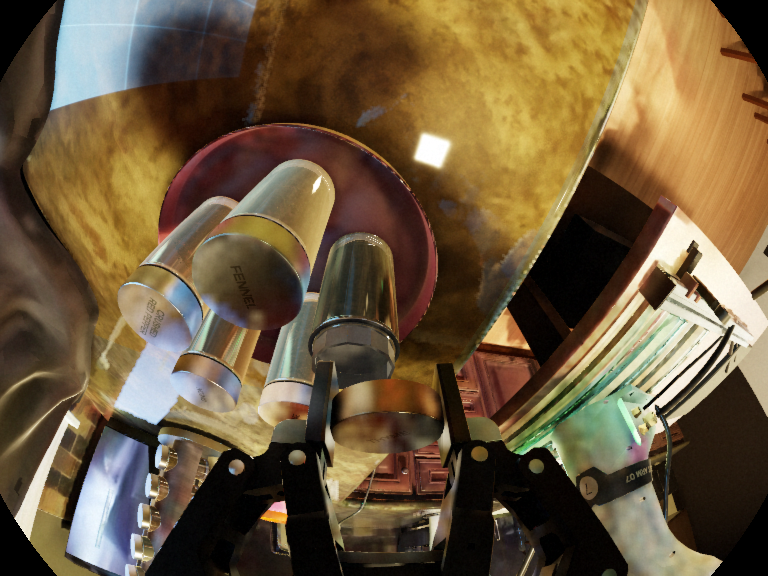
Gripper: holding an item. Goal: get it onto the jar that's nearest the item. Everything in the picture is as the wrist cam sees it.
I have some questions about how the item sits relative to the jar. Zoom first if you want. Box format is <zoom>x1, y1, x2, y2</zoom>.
<zoom>220, 220, 510, 510</zoom>
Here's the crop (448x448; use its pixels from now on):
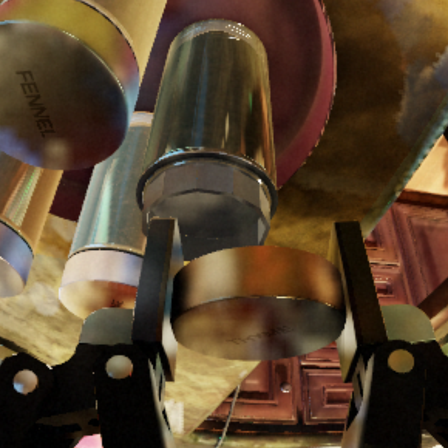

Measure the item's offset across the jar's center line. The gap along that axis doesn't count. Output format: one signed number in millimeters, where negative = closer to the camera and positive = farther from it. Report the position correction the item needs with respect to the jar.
3

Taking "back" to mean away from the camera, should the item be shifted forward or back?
back

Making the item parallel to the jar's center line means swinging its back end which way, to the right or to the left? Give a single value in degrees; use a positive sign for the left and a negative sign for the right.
+1.1

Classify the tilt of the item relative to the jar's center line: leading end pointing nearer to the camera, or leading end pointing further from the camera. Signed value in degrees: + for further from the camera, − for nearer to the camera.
-2.0

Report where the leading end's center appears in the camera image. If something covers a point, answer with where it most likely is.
(257, 289)

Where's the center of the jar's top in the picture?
(204, 230)

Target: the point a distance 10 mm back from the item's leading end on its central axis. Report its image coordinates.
(258, 324)

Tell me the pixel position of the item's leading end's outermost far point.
(253, 321)

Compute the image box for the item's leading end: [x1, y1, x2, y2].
[171, 245, 341, 321]

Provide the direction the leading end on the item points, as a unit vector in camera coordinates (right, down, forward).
[-0.03, -0.65, 0.76]

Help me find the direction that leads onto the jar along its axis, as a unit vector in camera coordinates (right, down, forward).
[-0.02, -0.62, 0.78]

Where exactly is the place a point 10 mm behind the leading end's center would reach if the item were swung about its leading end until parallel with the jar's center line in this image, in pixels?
(258, 324)
